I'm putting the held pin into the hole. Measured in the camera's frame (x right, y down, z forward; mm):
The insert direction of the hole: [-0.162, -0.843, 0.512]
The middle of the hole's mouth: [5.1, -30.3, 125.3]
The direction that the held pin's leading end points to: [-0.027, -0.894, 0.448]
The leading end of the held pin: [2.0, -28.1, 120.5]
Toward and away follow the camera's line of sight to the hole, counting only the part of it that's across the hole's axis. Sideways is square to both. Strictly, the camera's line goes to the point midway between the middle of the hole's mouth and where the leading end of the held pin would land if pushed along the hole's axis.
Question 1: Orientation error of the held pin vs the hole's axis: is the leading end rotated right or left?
Right

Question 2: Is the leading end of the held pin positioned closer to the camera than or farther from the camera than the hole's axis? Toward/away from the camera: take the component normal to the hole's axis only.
Closer

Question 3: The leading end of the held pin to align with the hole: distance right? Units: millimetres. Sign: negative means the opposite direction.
3.0

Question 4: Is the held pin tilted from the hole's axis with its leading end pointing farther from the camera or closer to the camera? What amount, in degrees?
3 deg closer
